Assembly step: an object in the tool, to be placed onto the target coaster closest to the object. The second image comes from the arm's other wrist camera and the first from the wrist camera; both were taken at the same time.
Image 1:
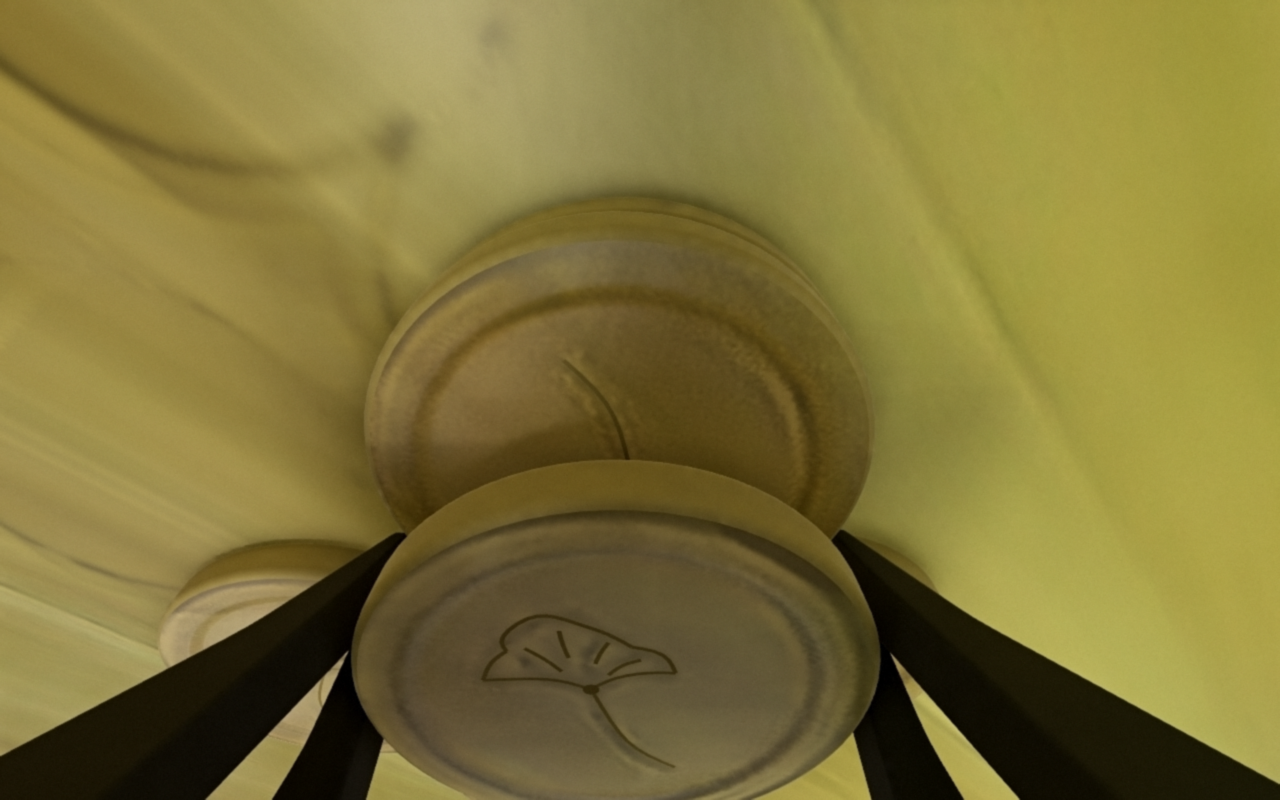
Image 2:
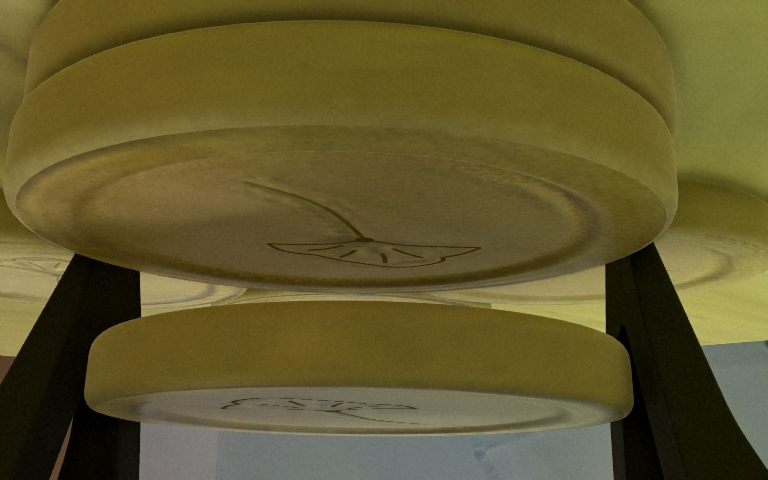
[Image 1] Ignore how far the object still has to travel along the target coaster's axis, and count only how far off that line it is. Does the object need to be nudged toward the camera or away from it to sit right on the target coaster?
Toward it
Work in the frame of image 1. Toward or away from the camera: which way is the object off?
Away from the camera
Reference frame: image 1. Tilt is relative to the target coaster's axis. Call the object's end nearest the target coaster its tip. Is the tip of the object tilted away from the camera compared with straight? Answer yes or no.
yes
